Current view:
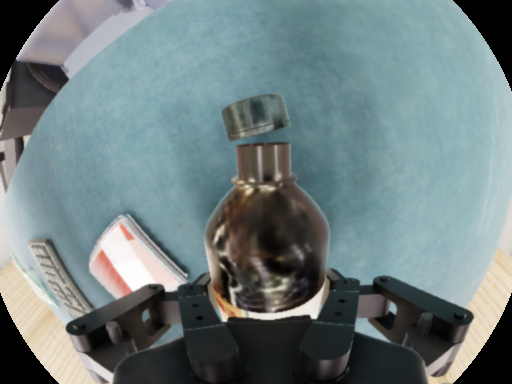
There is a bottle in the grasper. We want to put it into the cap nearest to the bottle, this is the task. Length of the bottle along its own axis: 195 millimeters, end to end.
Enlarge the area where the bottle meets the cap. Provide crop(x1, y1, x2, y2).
crop(200, 120, 410, 330)
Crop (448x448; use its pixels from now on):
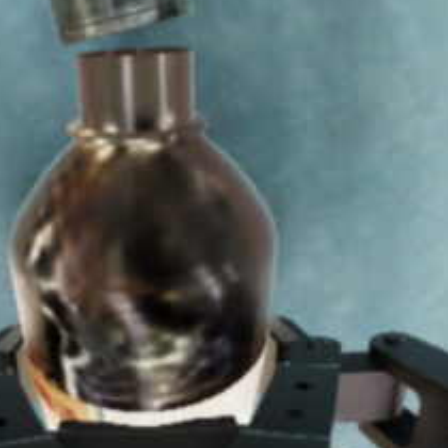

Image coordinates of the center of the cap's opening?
[126, 29]

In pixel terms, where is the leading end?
[133, 51]

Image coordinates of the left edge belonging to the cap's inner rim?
[66, 46]

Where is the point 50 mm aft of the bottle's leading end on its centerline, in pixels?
[143, 255]

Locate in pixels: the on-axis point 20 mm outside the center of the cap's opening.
[149, 116]

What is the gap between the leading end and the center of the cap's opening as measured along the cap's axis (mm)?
4.8 mm

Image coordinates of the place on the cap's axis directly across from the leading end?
[132, 50]
